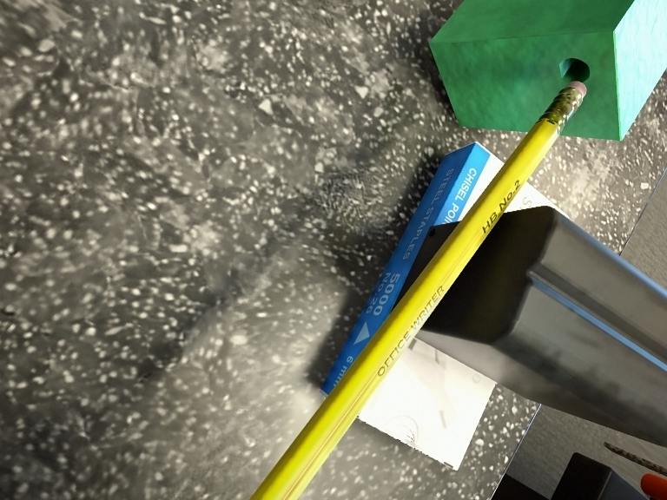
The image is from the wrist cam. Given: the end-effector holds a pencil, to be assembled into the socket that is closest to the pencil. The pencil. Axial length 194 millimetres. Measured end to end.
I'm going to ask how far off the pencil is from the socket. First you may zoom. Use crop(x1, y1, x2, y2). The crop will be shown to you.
crop(490, 30, 660, 200)
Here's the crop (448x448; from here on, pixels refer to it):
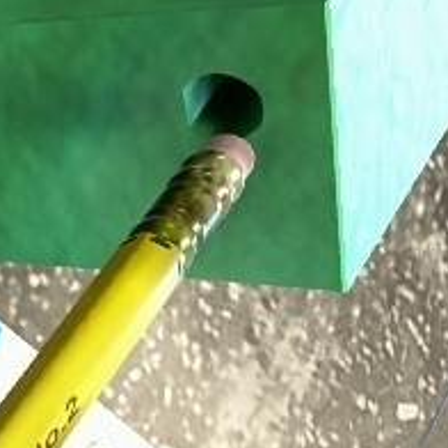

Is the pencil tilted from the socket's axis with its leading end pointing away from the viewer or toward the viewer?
Away

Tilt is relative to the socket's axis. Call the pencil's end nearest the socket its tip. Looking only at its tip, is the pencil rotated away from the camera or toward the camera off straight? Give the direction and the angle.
Away from the camera, 5°

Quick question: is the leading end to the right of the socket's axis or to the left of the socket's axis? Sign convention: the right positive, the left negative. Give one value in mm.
3.8

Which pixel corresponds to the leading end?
[229, 154]

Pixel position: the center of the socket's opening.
[219, 108]

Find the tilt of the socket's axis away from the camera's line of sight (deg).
43°

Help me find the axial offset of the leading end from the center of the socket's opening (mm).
5.2 mm

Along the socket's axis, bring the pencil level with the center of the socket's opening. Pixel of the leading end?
[248, 125]

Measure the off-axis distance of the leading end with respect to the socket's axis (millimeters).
3.9 mm
